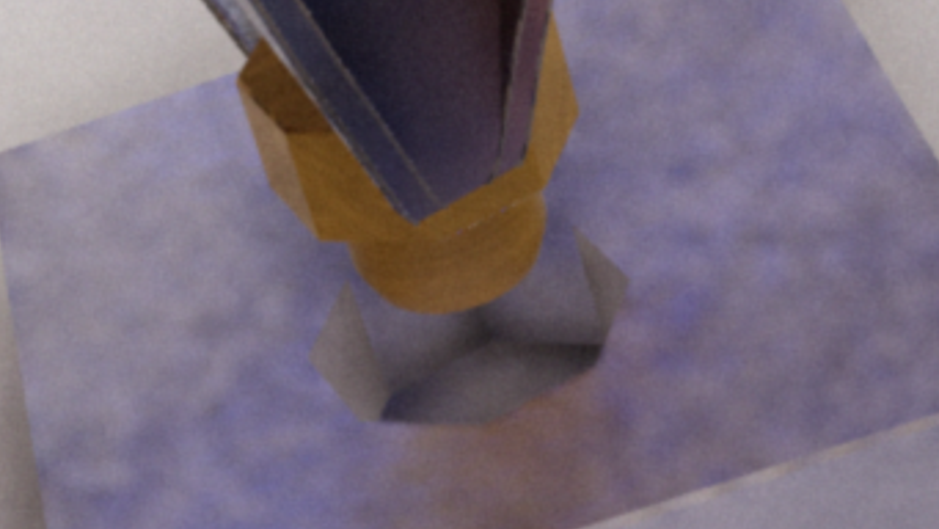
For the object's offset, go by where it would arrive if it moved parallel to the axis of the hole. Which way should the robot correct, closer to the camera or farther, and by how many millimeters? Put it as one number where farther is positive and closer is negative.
-7 mm
